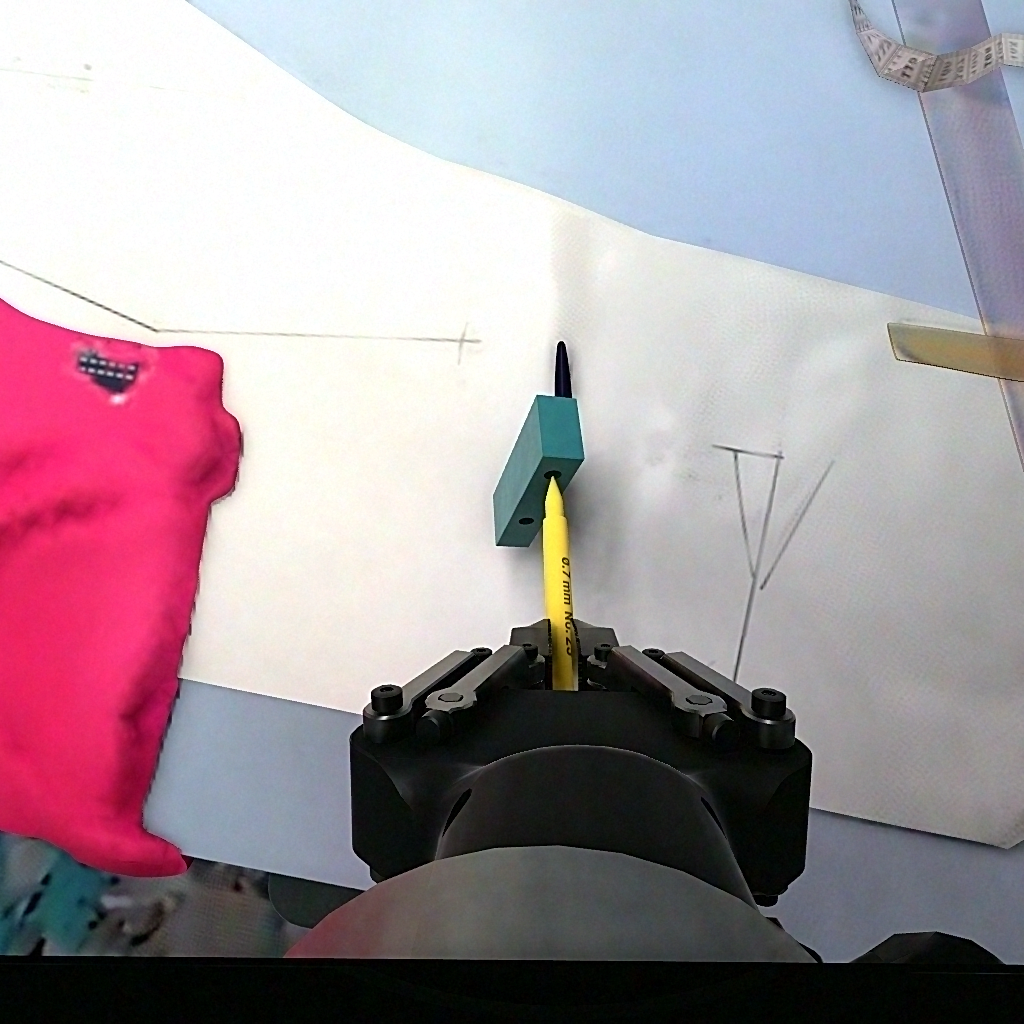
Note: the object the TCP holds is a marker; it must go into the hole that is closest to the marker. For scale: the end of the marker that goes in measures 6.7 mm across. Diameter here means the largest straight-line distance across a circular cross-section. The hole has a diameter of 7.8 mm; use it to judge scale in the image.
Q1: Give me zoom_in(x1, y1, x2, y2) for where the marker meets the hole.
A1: zoom_in(490, 450, 590, 550)
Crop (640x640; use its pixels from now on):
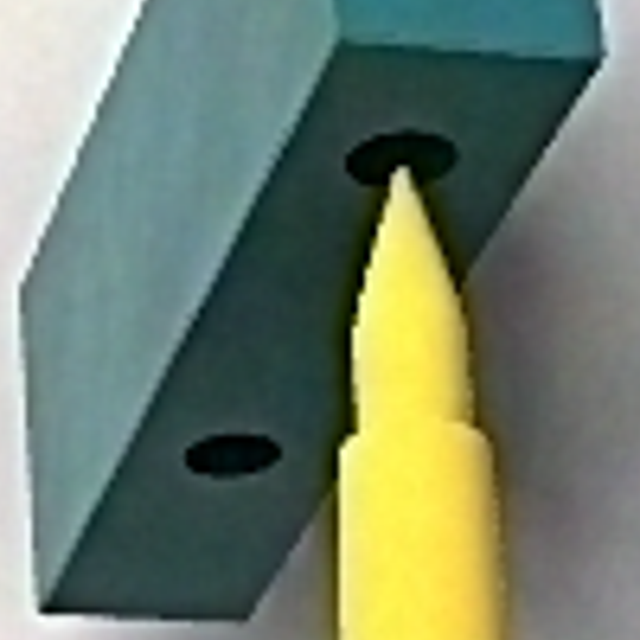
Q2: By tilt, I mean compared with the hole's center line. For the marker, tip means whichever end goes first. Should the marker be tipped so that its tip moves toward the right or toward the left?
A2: Its tip should move toward the left.
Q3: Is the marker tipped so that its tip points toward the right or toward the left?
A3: Its tip points toward the right.
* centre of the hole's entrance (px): (401, 160)
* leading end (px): (402, 167)
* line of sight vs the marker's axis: 59°
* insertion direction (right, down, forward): [-0.06, -0.89, 0.46]
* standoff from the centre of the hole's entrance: 0.15 cm
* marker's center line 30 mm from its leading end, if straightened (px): (445, 564)
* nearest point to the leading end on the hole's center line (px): (403, 178)
